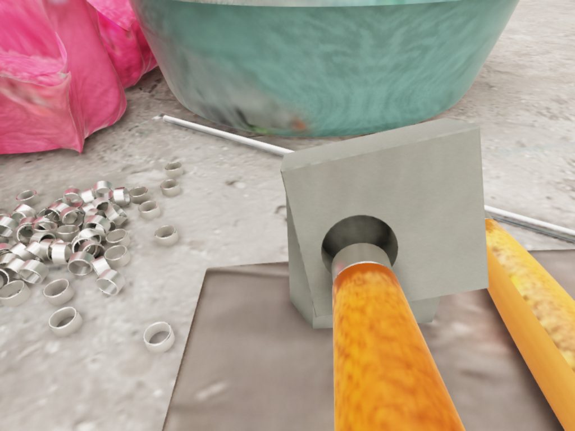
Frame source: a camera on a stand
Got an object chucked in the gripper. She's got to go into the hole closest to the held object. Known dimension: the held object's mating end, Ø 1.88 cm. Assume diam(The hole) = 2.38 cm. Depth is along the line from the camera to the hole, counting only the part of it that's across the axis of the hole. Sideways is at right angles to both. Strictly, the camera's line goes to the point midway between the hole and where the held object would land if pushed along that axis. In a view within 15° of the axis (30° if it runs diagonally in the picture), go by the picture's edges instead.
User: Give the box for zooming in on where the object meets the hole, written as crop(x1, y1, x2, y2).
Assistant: crop(180, 91, 520, 431)
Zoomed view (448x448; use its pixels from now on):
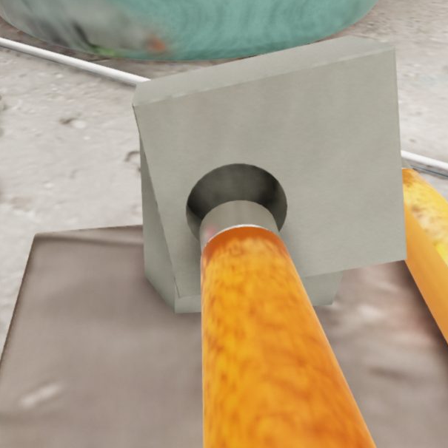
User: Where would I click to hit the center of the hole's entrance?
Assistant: (236, 210)
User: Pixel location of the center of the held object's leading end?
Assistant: (236, 226)
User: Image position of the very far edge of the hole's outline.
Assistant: (250, 252)
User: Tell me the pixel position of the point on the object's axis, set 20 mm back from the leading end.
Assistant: (250, 290)
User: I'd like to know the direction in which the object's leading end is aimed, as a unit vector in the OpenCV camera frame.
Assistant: [0.03, -0.52, 0.85]
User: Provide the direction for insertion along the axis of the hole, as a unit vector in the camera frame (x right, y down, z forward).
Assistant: [0.04, -0.34, 0.94]
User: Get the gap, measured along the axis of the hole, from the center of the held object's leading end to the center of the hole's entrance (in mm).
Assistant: 3.1
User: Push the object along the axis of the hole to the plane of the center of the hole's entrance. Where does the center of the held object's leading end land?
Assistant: (234, 220)
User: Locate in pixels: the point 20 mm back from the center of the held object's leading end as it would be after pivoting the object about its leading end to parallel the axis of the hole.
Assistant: (251, 274)
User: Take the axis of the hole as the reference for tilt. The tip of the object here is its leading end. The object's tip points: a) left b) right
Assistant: b
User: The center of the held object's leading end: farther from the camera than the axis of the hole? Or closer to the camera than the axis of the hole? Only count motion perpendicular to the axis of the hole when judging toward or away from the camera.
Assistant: Farther
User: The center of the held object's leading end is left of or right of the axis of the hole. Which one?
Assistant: Left
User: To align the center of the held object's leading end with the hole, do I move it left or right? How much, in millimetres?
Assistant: 1.1 mm right
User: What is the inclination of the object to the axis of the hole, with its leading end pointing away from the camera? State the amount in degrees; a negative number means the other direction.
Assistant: -11
